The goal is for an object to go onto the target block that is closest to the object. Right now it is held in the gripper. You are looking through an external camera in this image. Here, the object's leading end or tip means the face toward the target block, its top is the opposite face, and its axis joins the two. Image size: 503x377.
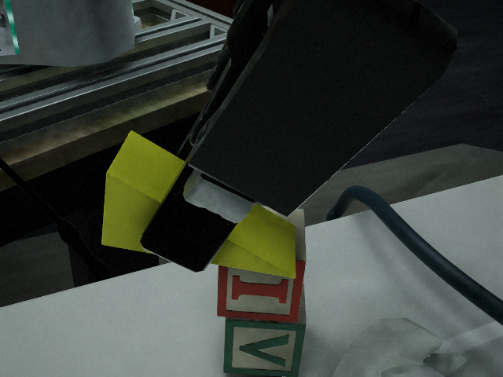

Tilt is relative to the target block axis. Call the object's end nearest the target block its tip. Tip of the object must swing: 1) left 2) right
2

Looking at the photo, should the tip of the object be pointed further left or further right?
It should be pointed further right.

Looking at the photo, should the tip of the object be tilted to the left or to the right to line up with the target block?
To the right.

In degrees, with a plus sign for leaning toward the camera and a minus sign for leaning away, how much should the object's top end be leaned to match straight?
+3.7°

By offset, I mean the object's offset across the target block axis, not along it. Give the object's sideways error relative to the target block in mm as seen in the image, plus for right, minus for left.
-20.1 mm

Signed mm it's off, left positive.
20.1 mm

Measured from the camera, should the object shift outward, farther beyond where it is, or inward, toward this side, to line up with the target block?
Outward

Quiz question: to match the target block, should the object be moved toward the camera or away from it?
Away from it

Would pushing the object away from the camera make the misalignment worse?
No
